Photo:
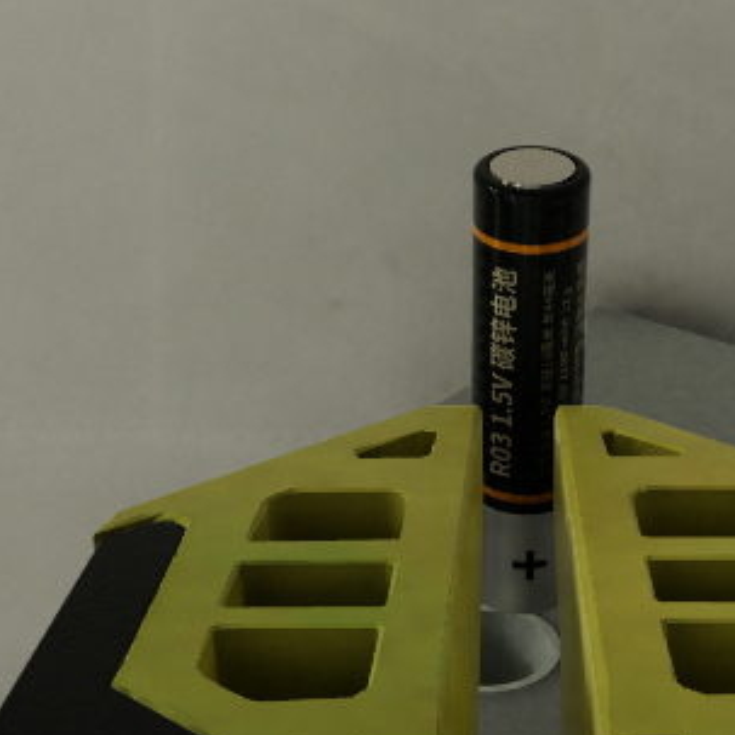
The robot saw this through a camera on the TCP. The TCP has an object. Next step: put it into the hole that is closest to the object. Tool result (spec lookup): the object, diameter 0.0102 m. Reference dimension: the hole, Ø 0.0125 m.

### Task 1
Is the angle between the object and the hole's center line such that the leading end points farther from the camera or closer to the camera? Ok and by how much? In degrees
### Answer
Farther, 5 deg
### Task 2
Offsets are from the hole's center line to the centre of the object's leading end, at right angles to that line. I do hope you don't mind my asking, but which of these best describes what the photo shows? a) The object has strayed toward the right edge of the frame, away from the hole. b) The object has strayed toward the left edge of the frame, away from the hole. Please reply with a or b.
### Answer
a
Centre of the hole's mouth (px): (485, 646)
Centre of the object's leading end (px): (521, 593)
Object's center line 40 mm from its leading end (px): (531, 214)
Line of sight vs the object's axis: 53 deg
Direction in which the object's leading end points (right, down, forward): [-0.02, 0.92, 0.40]
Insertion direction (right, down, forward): [-0.01, 0.95, 0.32]
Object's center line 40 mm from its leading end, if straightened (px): (527, 198)
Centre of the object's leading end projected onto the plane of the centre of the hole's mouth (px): (520, 646)
